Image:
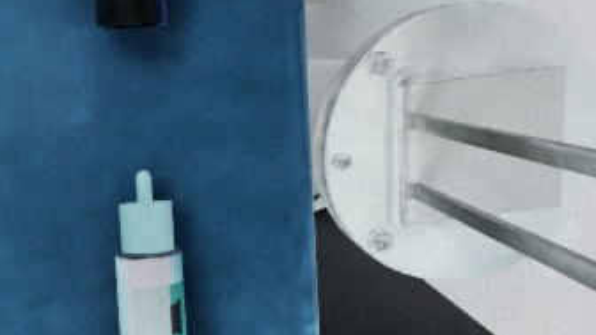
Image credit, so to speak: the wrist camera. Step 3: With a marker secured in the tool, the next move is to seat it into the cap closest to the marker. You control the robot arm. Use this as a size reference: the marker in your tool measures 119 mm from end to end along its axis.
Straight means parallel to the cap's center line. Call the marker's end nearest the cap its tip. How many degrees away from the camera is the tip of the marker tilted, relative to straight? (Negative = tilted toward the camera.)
12°
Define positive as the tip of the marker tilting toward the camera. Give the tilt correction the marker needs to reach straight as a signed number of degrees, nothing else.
12
